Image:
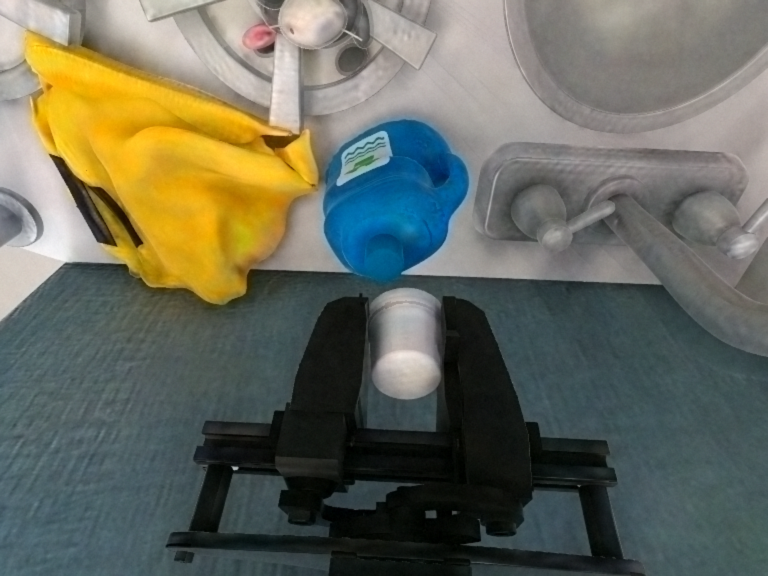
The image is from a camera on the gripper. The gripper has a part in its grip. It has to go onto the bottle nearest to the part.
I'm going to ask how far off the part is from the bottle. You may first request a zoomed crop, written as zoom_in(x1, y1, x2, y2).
zoom_in(300, 190, 550, 440)
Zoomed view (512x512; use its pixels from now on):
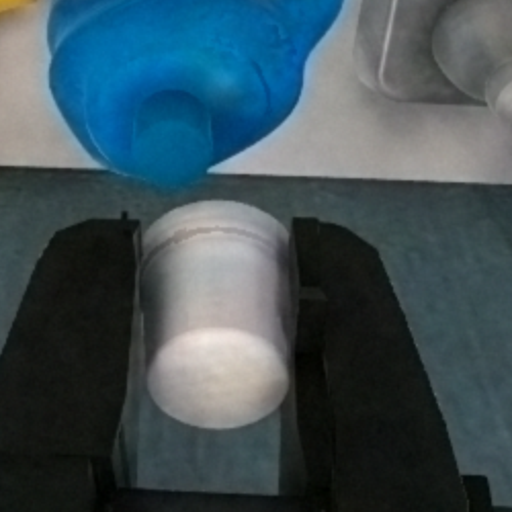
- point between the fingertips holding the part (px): (218, 252)
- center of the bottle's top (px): (172, 156)
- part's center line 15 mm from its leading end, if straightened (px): (220, 334)
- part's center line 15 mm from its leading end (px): (217, 334)
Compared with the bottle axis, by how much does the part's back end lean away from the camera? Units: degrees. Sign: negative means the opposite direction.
0
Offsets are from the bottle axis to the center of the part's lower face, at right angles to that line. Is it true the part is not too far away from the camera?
Yes
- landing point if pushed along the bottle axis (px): (209, 136)
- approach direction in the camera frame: [0.00, -0.58, 0.82]
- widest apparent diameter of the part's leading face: 164 px
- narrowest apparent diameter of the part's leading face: 126 px
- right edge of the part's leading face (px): (299, 264)
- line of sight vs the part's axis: 40°
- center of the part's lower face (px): (216, 264)
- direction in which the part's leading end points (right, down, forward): [0.03, -0.58, 0.81]
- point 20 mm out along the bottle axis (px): (171, 219)
